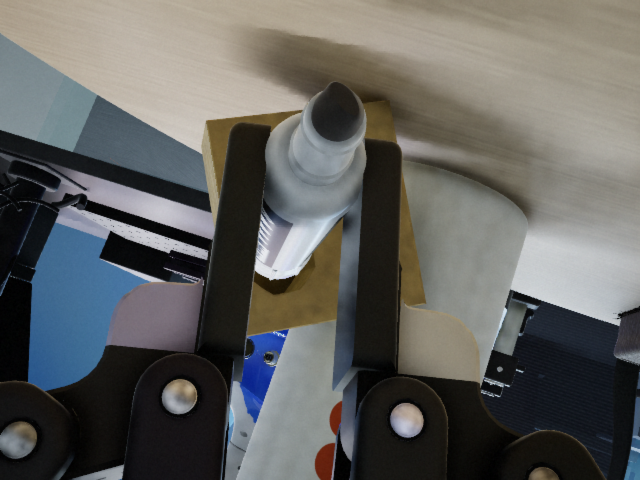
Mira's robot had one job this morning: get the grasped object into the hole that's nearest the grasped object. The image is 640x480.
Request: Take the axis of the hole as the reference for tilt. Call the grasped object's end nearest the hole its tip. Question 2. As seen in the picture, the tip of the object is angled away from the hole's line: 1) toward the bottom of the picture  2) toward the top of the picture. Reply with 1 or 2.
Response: 1
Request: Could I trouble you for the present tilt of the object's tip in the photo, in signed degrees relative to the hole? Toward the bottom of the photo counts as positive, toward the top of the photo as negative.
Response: +2.8°
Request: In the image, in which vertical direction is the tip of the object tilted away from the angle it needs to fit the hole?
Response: Down
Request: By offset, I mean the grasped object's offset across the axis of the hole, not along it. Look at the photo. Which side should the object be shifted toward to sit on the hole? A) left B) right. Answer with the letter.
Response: B
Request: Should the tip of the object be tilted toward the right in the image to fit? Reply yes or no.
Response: no
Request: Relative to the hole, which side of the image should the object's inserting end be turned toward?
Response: Left
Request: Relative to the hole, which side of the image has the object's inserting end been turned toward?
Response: Right
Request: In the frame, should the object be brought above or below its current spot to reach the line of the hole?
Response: Below
